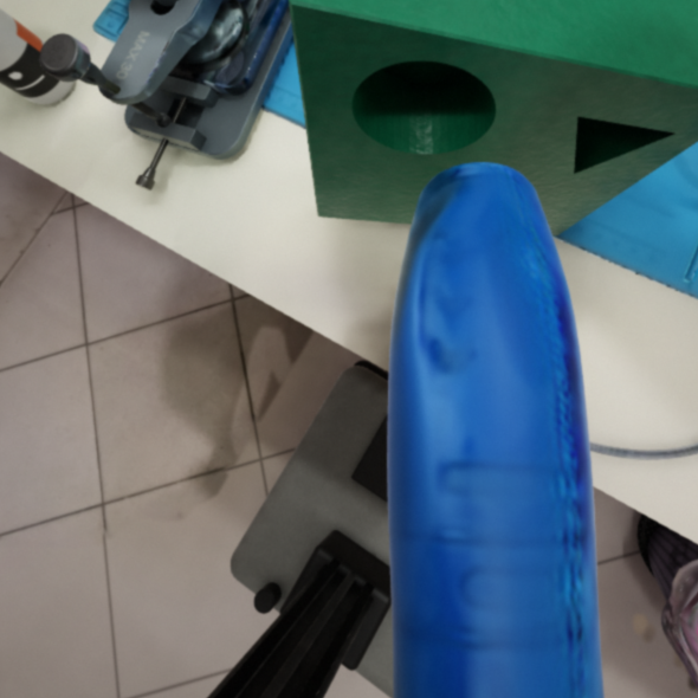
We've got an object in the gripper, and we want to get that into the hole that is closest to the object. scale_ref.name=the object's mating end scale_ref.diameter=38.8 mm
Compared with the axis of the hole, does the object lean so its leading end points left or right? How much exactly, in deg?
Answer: 0°

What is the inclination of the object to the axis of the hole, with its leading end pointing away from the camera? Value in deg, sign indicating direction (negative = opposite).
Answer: 10

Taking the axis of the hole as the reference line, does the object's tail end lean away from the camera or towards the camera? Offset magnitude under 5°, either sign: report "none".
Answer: towards

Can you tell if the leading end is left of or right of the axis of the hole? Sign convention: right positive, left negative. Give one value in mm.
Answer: 14

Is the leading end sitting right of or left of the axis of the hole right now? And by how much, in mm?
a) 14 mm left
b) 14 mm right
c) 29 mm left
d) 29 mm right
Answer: b

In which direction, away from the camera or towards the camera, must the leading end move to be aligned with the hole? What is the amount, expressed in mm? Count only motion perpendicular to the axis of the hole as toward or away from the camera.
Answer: away, 4 mm

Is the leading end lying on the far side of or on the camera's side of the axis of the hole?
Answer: camera's side

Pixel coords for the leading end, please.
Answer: [476, 195]

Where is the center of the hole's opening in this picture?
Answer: [424, 115]

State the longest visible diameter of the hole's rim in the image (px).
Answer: 144 px

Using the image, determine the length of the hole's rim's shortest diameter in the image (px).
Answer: 93 px

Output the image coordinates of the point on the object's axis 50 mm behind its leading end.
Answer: [484, 392]

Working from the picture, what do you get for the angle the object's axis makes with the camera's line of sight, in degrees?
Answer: 54°

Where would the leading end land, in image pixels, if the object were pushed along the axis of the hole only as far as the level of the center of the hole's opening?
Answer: [473, 105]

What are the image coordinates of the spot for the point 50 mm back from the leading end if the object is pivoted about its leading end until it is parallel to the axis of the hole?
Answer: [483, 394]
